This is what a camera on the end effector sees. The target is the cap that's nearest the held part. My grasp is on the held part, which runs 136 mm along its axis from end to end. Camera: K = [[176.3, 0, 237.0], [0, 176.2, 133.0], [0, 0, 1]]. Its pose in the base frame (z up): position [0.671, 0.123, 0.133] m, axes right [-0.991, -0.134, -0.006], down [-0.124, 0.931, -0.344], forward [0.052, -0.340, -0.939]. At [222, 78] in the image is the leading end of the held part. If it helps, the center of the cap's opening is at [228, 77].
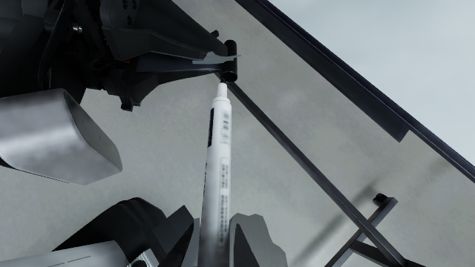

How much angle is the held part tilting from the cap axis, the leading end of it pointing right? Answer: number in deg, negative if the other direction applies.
-1
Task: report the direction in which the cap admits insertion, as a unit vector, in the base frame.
[0.12, -0.99, -0.06]
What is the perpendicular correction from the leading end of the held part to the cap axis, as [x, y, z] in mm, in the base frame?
[-4.6, -0.4, -2.5]
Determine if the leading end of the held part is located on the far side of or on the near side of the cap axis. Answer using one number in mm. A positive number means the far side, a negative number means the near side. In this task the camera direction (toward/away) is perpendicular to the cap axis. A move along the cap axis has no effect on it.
-2
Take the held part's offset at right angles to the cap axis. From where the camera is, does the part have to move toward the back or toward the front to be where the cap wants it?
back
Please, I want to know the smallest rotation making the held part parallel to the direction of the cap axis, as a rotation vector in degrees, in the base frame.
[-3, 0, -1]
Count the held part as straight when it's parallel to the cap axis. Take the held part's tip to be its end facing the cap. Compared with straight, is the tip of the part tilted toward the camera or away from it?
The tip is tilted 3° away from the camera.
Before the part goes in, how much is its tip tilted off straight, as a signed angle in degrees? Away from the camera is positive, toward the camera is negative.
+3°
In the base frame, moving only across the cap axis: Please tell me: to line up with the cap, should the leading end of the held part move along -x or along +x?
-x
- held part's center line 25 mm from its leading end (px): [221, 104]
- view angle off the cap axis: 49°
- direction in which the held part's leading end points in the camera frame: [0.00, -0.89, 0.45]
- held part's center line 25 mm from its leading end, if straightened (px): [221, 105]
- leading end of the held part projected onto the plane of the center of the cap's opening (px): [222, 75]
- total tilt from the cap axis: 3°
